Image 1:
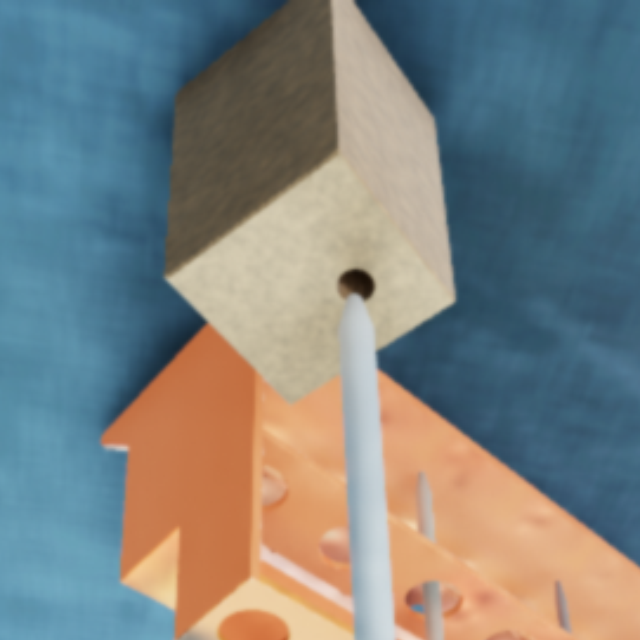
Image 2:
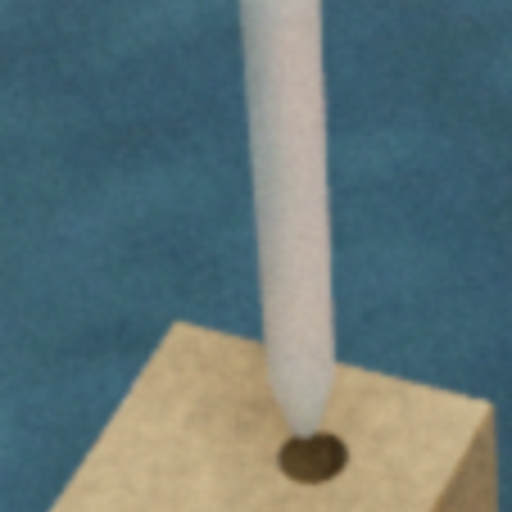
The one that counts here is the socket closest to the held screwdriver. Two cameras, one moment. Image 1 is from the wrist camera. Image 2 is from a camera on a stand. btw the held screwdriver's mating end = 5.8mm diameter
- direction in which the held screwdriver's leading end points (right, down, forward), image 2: [0.10, 0.51, 0.85]
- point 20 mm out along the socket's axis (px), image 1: [360, 366]
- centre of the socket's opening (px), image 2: [312, 457]

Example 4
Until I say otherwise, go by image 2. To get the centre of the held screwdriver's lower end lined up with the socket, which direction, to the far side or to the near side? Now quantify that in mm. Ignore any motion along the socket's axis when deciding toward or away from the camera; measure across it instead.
near side, 0.1 mm
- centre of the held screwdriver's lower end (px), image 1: [354, 300]

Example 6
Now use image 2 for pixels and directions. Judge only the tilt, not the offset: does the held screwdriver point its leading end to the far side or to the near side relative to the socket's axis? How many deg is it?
far side, 4°

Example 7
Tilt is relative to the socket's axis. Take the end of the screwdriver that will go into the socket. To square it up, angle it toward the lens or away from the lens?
Toward the lens
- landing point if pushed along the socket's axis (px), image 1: [353, 284]
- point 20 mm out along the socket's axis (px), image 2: [293, 292]

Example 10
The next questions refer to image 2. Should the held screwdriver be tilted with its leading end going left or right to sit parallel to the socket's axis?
right

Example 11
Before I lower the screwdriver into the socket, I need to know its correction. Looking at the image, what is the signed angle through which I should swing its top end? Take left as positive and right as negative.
2°
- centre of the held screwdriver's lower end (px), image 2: [304, 426]

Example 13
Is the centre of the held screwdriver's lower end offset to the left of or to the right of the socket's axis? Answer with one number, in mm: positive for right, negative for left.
-0.4
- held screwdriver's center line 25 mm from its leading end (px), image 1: [361, 413]
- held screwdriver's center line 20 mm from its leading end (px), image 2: [294, 267]
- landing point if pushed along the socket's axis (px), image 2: [307, 457]
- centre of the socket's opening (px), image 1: [355, 286]
